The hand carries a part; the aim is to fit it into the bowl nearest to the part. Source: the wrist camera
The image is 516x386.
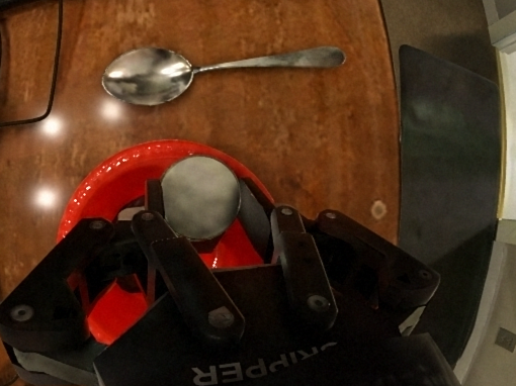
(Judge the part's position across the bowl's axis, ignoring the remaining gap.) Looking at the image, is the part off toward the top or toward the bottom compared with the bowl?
It's off toward the top of the image.
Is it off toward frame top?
Yes
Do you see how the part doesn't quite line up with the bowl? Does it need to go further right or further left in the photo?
It needs to go further left.
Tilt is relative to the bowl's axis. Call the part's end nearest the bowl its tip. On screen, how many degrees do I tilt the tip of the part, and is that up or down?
8°, up
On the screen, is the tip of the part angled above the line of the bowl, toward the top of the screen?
No
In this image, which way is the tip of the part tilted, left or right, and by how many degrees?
Left, 8 degrees
